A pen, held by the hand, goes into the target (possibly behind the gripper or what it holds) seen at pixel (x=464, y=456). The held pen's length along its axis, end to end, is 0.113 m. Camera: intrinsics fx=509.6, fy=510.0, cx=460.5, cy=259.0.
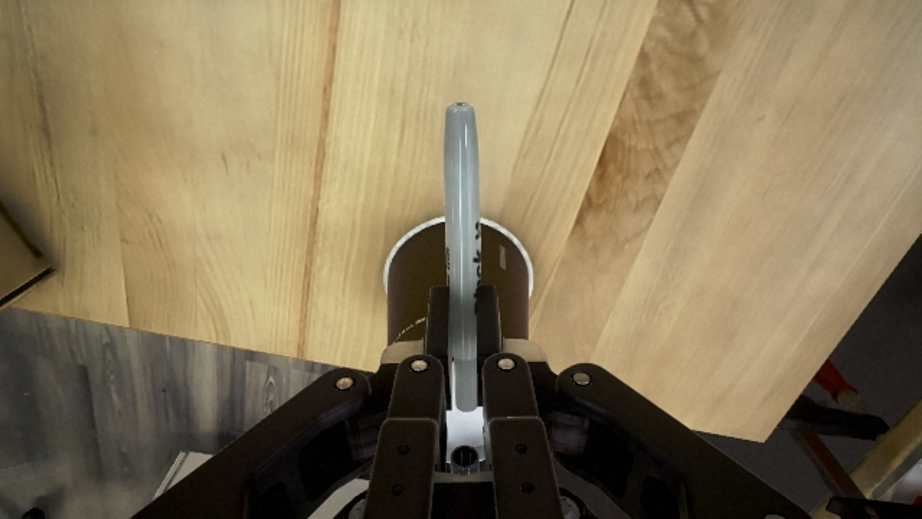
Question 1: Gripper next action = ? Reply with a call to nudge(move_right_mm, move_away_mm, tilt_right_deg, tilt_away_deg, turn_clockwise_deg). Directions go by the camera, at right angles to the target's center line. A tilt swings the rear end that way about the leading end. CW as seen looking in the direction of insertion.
nudge(-1.8, 4.3, -1, 0, 0)

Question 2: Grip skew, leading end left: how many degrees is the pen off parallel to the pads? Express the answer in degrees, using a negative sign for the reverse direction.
0
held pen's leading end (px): (467, 403)
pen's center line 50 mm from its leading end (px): (464, 295)
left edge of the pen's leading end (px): (455, 403)
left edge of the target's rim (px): (452, 456)
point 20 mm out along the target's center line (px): (463, 423)
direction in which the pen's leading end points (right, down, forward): [0.02, 0.87, 0.49]
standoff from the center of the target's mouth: 35.2 mm
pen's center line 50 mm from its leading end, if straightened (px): (462, 295)
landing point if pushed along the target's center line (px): (469, 464)
